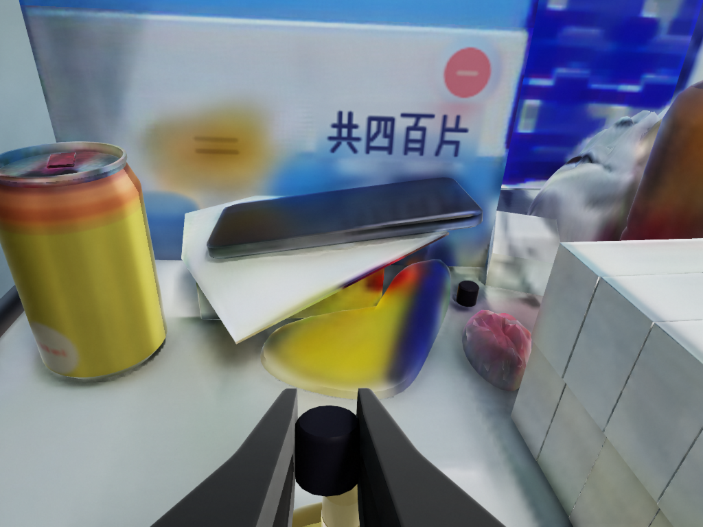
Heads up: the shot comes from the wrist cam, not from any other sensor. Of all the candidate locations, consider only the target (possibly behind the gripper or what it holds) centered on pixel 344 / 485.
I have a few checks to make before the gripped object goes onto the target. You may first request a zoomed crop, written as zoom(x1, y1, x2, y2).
zoom(280, 347, 460, 527)
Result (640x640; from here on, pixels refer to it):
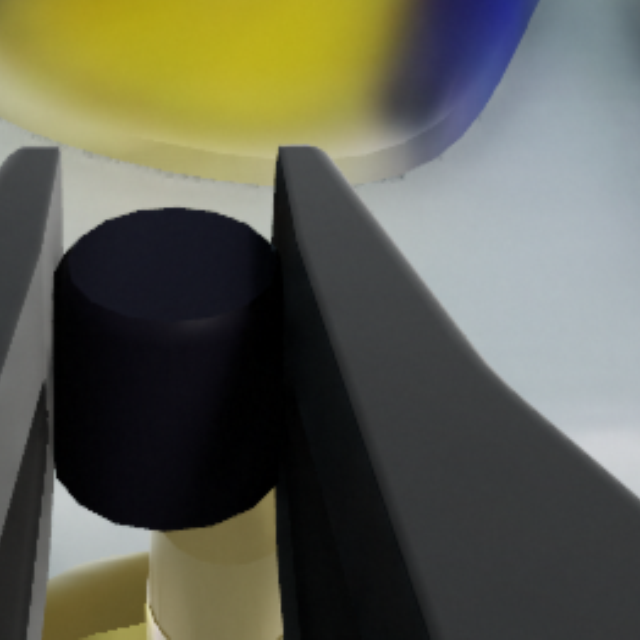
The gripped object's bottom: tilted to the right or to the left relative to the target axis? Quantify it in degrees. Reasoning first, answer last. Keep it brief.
Bottom at [169, 456]
10 mm back along its center line: [171, 317]
If it were straight, that would be at [172, 350]
The difference has a component of 2.5 px to the left
At about 15.99 px/mm, that's 2.5 / 15.99 = 0.2 mm
Its back end leans asin(0.2 / 10) = 1° that way, so its bottom points to the right
Final answer: Right, 1 deg
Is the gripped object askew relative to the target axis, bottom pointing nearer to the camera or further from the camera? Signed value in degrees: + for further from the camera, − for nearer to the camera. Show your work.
If it were straight, the gripped object would be seen about 37° from end-on
It's seen about 53° from end-on
Its back end leans 53 - 37 = 16° further from the camera, so its bottom points nearer to the camera
Final answer: -16
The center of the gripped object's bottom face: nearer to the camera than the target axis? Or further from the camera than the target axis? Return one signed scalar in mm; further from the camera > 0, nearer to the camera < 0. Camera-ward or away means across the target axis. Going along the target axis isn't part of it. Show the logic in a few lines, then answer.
Bottom at [169, 456], target at [228, 492]
Gap along the axis ≈ 16.3 mm
Pushed straight on, it lands at [165, 609]
Its miss has a component of 118.5 px nearer to the camera
Scale that way ≈ 12.94 px/mm
Offset = 118.5 / 12.94 = 9.2 mm
Final answer: -9.2
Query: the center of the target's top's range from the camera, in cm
13.7 cm
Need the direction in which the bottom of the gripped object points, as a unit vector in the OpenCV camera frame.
[-0.03, 0.98, 0.22]
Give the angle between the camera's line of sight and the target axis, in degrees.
36 deg
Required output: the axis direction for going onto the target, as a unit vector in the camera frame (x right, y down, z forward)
[-0.04, 0.87, 0.48]
